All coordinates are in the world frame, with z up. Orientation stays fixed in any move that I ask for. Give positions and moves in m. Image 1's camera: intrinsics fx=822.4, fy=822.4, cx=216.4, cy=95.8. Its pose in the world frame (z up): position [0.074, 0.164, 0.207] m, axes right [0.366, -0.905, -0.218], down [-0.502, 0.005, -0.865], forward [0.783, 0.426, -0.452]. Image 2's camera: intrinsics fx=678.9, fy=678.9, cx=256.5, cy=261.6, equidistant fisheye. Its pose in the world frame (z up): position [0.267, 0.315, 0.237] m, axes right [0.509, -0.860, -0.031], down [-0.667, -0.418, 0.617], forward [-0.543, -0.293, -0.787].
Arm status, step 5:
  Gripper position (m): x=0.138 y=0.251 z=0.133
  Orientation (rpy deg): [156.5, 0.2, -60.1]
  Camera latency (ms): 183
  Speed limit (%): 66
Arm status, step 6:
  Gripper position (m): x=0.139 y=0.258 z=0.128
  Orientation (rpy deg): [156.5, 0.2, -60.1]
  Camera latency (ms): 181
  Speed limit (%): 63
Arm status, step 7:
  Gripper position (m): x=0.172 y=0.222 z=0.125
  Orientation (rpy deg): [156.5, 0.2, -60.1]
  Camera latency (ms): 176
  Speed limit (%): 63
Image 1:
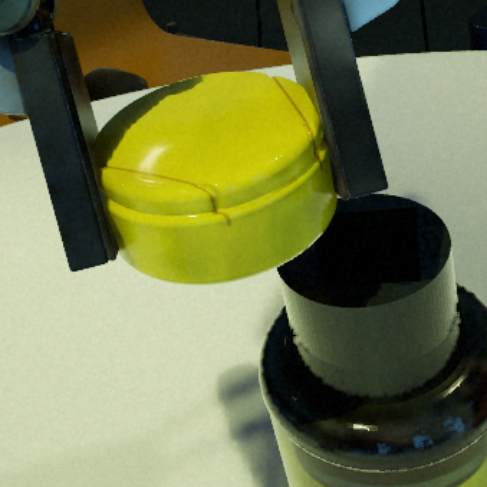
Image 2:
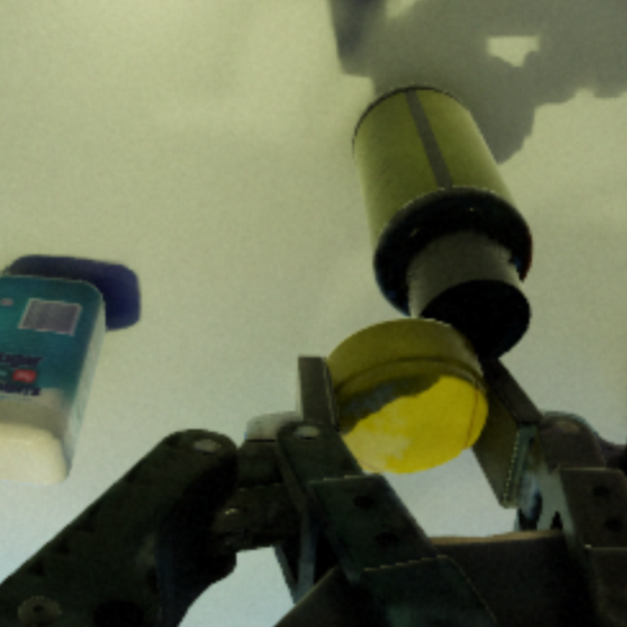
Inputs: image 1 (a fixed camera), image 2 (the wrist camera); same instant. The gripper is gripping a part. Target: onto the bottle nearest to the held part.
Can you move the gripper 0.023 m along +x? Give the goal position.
x=0.195 y=0.222 z=0.125
